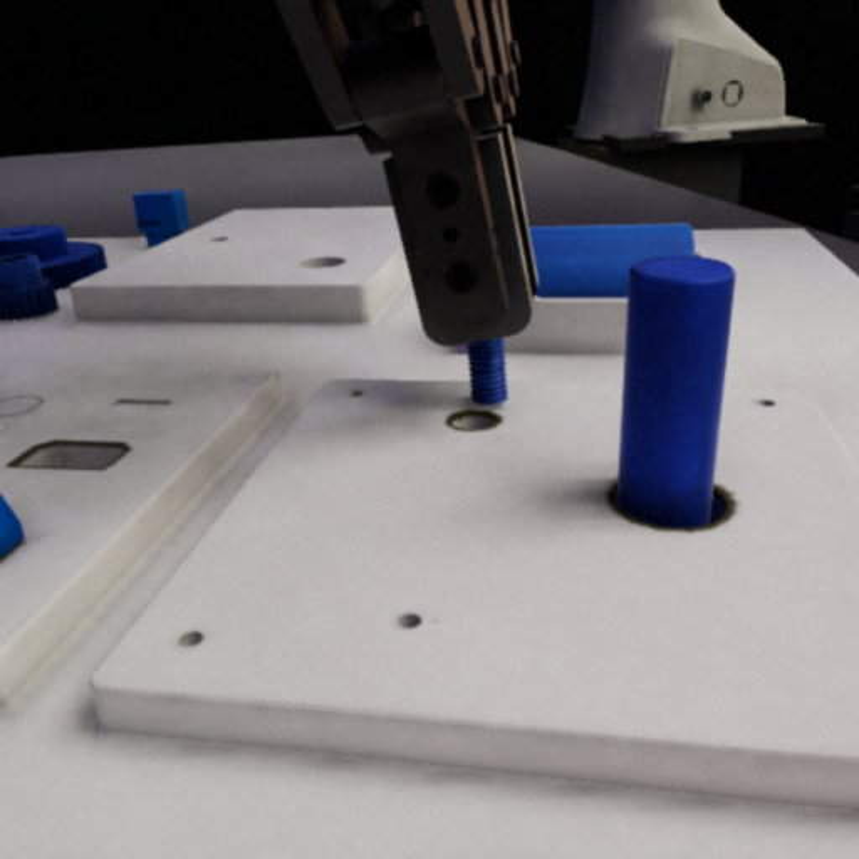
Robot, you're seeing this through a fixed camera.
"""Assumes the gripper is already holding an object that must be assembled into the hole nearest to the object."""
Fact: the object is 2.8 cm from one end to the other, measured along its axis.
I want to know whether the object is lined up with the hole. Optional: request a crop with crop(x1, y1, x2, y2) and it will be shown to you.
crop(410, 280, 580, 450)
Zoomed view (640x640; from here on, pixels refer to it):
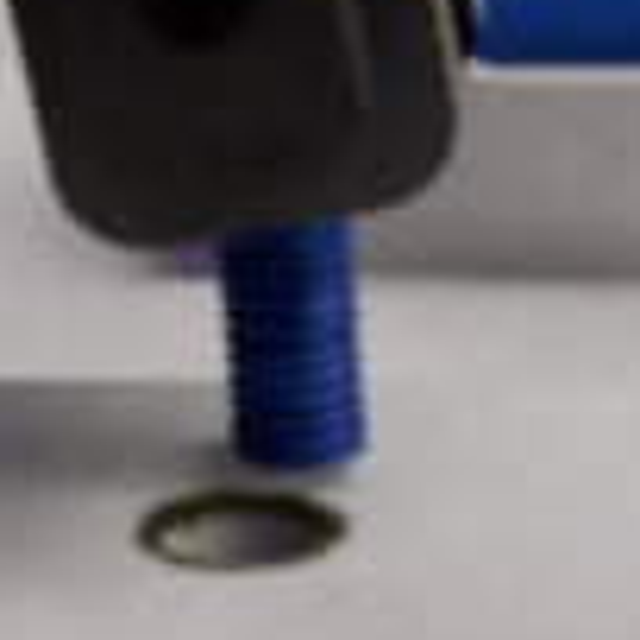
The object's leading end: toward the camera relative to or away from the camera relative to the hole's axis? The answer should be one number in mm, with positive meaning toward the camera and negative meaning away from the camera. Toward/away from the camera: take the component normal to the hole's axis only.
-9.7
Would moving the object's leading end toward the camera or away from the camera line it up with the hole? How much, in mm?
Toward, 9.7 mm
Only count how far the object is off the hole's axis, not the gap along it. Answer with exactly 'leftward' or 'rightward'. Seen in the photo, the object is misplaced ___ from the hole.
rightward
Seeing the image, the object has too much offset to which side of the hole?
The right
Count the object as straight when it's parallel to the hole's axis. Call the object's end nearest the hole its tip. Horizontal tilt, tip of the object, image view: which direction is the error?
Right
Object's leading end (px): (300, 449)
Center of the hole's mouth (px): (241, 528)
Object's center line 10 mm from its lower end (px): (285, 288)
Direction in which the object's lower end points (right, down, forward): [0.11, 0.91, 0.41]
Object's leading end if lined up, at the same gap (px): (240, 515)
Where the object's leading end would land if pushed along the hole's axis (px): (300, 461)
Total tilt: 4 degrees
